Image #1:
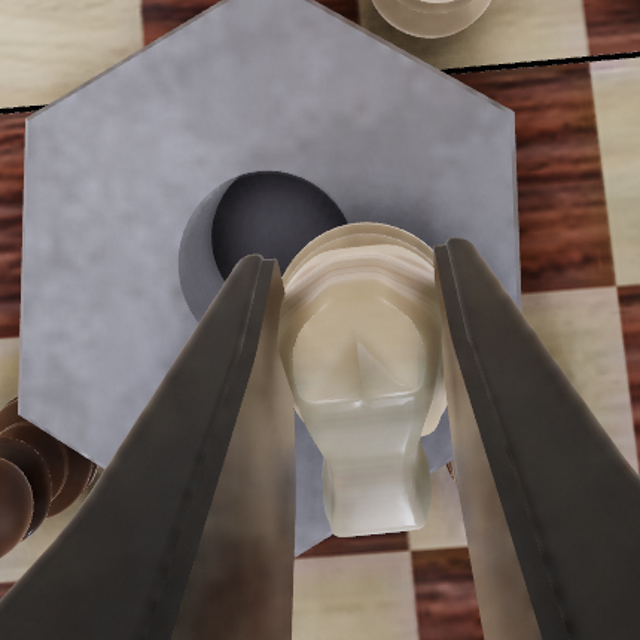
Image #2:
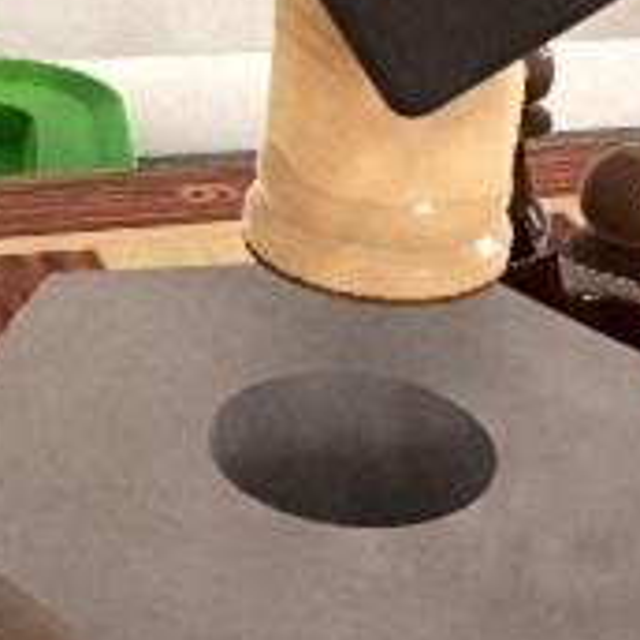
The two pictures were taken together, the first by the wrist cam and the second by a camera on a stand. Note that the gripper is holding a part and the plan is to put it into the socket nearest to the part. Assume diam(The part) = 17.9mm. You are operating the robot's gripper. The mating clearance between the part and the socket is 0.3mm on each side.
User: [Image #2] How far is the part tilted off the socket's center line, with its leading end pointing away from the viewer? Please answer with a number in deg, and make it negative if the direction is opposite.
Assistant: -2
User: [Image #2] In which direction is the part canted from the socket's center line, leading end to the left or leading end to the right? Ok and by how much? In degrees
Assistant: left, 1 degree
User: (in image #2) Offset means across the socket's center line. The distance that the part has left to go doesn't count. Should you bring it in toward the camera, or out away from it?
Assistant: In toward the camera
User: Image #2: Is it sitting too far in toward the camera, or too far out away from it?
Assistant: Too far out away from it
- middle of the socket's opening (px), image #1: [267, 262]
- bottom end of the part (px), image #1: [367, 317]
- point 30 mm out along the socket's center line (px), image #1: [223, 318]
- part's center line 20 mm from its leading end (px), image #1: [366, 372]
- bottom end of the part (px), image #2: [375, 245]
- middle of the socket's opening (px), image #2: [353, 444]
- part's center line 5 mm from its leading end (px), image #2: [384, 177]
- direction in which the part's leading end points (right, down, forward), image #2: [-0.13, 0.91, 0.40]
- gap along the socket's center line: 8.7 mm
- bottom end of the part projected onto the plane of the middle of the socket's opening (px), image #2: [362, 358]
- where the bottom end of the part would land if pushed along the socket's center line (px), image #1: [370, 301]
